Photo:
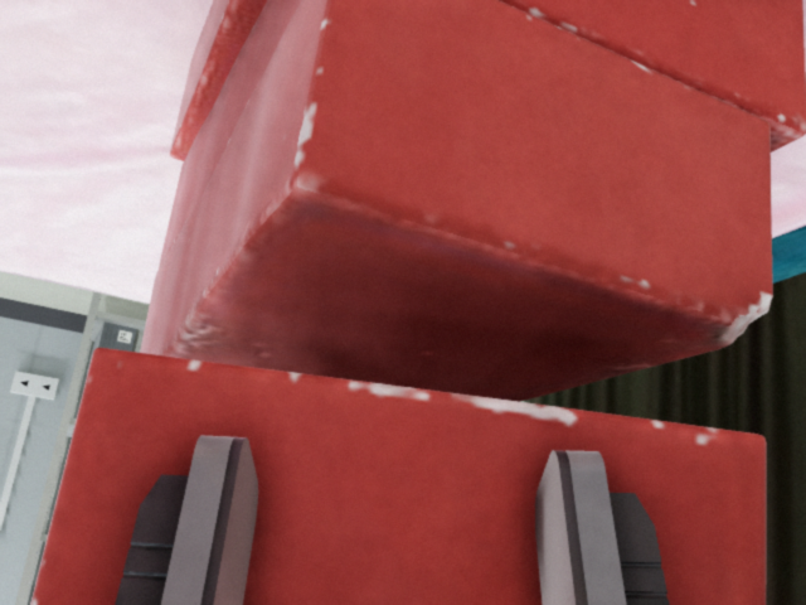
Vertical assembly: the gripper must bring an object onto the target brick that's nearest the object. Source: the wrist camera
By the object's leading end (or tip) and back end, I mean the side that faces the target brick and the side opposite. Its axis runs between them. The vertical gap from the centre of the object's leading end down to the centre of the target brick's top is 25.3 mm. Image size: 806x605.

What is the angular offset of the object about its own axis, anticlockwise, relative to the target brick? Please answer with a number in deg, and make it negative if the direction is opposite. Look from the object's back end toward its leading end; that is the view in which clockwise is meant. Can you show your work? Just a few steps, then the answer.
Across its leading end, its midline runs from (216, 437) to (601, 488)
Matched to the target brick, that would run from (216, 428) to (571, 492)
So it's rolled about 22° anticlockwise
=> +22
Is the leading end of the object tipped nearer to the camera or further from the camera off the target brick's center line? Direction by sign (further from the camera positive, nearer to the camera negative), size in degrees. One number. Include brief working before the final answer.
If it were straight, the object would be seen about 83° from end-on
It's seen about 84° from end-on
Its back end leans 84 - 83 = 1° further from the camera, so its leading end points nearer to the camera
=> -1
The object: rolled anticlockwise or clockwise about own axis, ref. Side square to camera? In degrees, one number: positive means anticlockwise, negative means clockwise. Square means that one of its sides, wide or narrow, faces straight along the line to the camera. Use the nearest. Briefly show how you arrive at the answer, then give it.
Across its leading end, its midline runs from (216, 437) to (601, 488)
Square to the camera, that would run from (217, 438) to (602, 488)
So it's rolled about 1° clockwise
=> -1
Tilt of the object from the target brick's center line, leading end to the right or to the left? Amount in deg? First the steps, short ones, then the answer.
Leading end at (408, 463)
30 mm back along its center line: (395, 564)
If it were straight, that would be at (396, 564)
The difference has a component of 0.5 px to the left
At about 3.36 px/mm, that's 0.5 / 3.36 = 0.1 mm
Its back end leans asin(0.1 / 30) = 0° that way
=> 0°
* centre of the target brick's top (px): (352, 374)
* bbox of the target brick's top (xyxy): [129, 186, 792, 441]
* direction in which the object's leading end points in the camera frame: [0.13, -0.95, 0.29]
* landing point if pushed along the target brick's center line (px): (417, 383)
